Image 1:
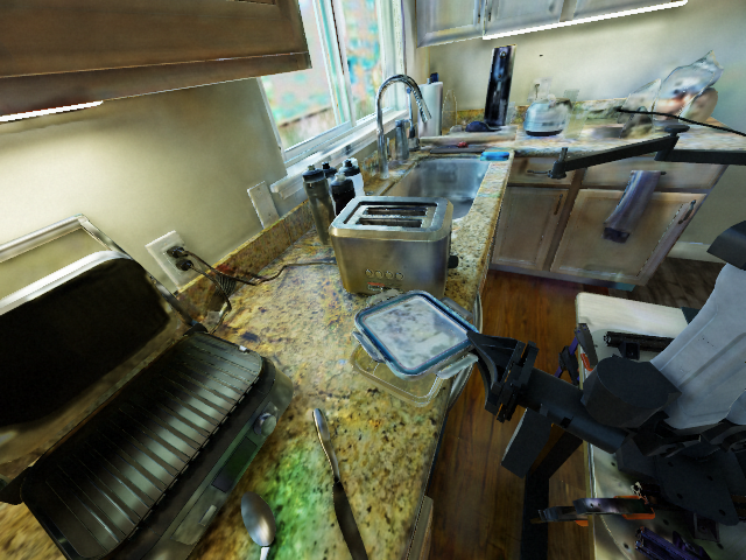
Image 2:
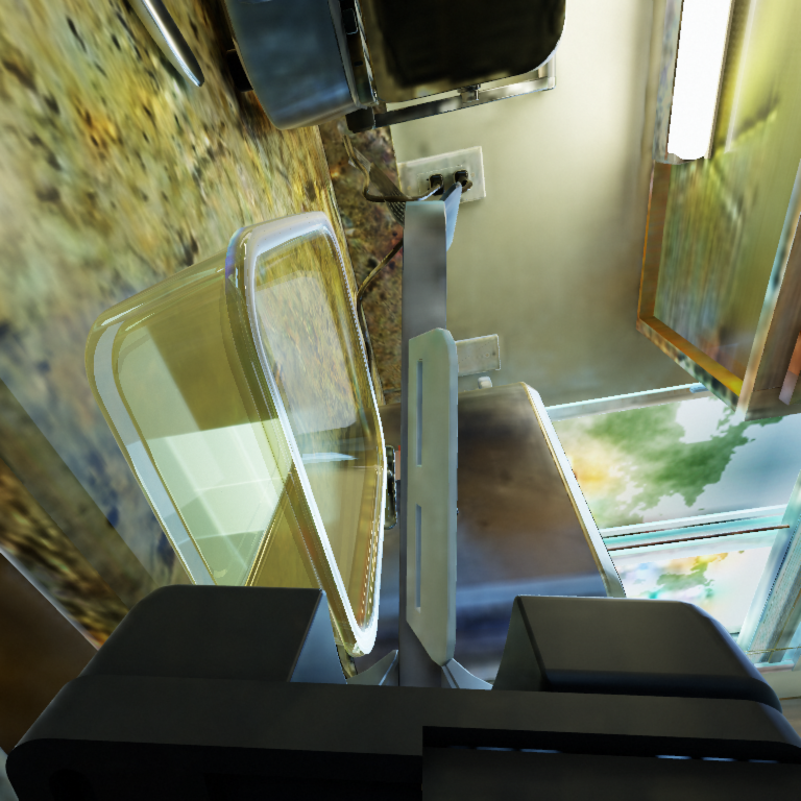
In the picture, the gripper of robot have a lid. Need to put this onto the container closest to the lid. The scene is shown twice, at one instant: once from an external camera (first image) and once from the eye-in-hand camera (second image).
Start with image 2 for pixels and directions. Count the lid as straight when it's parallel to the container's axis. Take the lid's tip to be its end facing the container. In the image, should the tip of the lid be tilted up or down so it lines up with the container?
down

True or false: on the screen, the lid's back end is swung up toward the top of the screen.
False

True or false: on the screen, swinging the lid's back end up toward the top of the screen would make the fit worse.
False

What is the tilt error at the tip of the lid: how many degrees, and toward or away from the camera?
2.6° toward the camera

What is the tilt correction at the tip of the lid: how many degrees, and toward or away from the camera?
2.6° away from the camera

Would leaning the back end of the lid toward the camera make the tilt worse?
No

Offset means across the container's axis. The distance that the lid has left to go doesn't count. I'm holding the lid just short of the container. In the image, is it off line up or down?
down

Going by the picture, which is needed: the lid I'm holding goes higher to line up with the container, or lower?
higher
